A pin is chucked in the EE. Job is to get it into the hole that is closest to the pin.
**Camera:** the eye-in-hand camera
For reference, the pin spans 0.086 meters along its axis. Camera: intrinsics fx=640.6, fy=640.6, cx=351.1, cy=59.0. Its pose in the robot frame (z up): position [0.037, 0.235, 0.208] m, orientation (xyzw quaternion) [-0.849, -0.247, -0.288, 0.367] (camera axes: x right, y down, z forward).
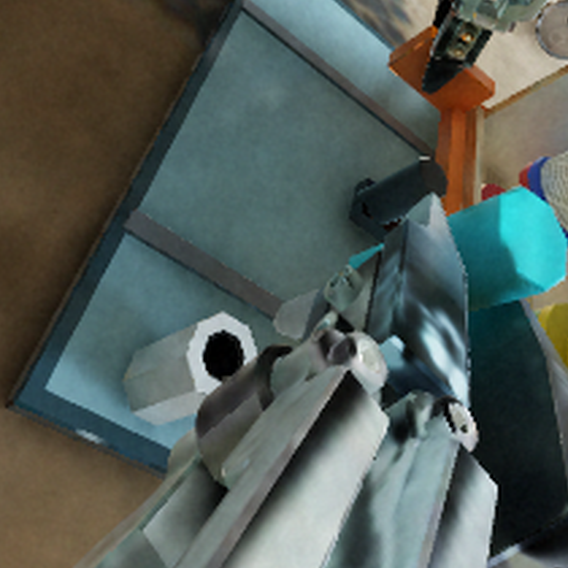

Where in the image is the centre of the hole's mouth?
(223,356)

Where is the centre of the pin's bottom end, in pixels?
(282,322)

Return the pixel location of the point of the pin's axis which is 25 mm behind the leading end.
(335,304)

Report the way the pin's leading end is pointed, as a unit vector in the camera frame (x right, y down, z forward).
[-0.57, 0.45, 0.68]

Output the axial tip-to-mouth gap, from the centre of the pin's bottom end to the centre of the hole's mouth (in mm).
24

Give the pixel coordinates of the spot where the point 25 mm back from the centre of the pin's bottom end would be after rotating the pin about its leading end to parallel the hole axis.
(346,296)

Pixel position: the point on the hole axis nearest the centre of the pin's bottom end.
(276,335)

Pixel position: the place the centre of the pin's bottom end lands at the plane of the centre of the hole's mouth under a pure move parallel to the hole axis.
(230,344)

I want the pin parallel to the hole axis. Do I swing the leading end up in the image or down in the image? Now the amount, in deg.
2 deg down

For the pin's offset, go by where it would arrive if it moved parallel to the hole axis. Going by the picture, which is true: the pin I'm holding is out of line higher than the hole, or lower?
higher

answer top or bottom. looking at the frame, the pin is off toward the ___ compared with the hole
top

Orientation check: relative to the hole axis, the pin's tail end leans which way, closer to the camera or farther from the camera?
Closer

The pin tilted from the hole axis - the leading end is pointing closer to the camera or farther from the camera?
Farther

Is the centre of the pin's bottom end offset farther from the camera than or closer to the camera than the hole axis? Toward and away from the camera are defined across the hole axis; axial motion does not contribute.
Farther

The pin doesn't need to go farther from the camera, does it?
No, it doesn't.

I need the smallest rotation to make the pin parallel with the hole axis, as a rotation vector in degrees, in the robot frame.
[-7, 5, 0]

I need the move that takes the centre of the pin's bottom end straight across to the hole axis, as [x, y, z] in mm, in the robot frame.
[-0.5, -3.8, 0.0]

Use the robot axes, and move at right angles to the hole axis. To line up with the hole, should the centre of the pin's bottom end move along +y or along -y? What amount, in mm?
4 mm -y
